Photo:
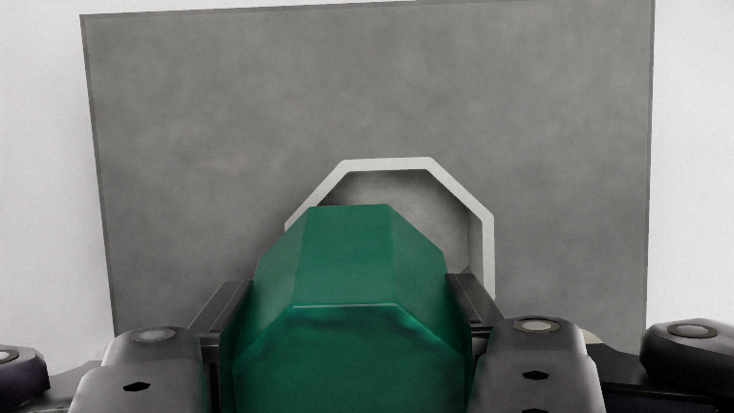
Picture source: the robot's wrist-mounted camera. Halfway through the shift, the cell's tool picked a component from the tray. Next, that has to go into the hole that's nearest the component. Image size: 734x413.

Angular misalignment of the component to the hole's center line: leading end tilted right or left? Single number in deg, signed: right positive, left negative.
0.9
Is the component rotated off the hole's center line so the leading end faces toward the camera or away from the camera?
toward
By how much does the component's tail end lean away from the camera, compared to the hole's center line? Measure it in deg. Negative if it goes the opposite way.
11.3
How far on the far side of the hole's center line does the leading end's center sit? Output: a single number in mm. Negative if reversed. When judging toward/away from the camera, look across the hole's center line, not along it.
3.8
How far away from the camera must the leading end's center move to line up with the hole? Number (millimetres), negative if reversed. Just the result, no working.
-3.8
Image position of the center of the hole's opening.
(390, 262)
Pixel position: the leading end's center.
(352, 288)
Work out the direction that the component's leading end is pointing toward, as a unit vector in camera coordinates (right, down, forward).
[0.00, -0.38, 0.93]
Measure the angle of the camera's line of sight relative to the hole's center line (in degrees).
15.2
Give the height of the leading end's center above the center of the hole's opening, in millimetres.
5.0
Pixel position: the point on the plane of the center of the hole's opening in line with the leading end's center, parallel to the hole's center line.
(352, 281)
